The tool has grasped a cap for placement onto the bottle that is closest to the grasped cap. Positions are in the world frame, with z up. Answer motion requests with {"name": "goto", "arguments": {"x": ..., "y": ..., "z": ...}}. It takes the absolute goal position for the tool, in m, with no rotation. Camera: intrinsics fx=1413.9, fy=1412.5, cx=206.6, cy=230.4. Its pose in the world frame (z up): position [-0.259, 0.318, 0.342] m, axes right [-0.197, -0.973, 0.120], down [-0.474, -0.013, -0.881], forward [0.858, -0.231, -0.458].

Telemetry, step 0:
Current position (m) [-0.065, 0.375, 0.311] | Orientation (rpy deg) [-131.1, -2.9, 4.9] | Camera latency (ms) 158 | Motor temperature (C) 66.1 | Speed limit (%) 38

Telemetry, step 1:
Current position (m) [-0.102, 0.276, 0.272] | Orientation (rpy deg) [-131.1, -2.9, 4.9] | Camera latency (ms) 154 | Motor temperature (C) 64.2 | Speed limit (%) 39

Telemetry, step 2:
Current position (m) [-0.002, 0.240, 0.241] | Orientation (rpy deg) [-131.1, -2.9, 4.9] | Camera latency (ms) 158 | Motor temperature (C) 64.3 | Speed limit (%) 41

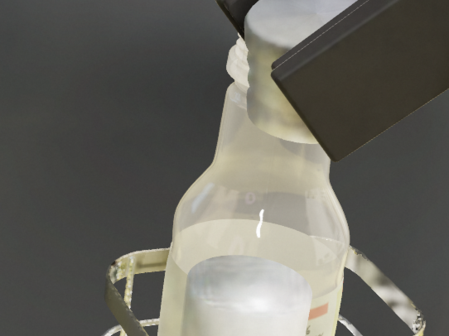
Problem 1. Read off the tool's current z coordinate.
0.241
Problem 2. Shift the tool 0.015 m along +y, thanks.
{"name": "goto", "arguments": {"x": -0.002, "y": 0.255, "z": 0.241}}
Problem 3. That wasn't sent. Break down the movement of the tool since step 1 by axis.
[0.100, -0.036, -0.031]
